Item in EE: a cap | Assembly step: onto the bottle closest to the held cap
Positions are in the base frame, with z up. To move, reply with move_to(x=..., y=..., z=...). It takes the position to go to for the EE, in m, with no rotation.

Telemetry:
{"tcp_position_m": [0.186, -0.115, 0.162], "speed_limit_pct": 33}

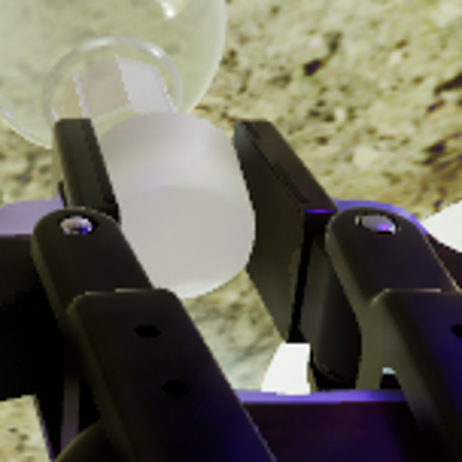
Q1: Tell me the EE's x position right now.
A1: 0.186
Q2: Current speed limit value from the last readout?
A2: 33%
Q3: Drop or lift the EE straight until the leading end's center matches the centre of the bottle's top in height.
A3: move_to(x=0.186, y=-0.115, z=0.158)
